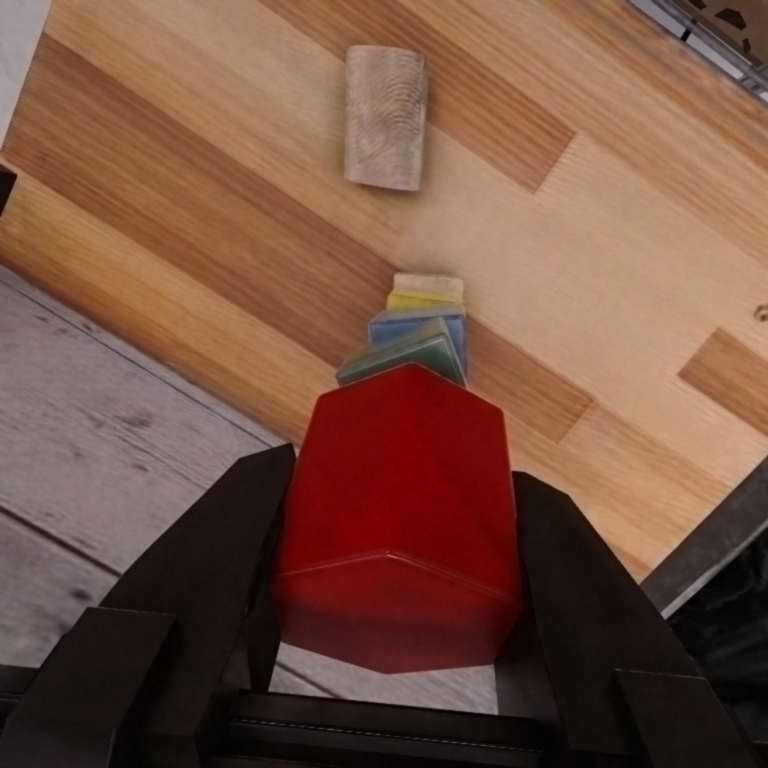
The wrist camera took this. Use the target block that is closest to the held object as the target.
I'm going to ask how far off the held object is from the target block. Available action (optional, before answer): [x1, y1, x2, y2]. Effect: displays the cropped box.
[180, 160, 600, 580]
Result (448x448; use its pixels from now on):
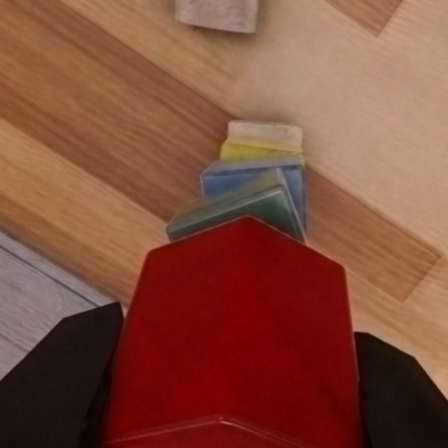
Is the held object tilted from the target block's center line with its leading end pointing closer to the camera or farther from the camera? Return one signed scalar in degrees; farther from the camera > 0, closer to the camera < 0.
-25
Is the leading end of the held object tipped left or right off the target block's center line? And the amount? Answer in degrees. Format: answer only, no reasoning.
0°
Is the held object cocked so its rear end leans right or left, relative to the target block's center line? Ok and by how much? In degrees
0°
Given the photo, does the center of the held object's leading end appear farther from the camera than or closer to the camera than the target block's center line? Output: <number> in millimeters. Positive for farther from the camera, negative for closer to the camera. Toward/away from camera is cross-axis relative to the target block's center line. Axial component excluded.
1.7
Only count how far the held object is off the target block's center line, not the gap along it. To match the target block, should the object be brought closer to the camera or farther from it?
Closer
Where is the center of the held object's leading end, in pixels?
(242, 295)
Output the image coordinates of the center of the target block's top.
(244, 263)
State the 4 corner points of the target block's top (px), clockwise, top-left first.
(162, 228), (284, 182), (326, 297), (208, 336)
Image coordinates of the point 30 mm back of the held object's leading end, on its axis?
(234, 437)
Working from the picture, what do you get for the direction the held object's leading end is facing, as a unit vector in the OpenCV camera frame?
[0.08, -0.65, 0.76]
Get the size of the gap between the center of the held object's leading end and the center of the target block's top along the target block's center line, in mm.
15.9 mm
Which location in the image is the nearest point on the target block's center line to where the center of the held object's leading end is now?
(243, 287)
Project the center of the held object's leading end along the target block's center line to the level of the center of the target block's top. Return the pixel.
(243, 270)
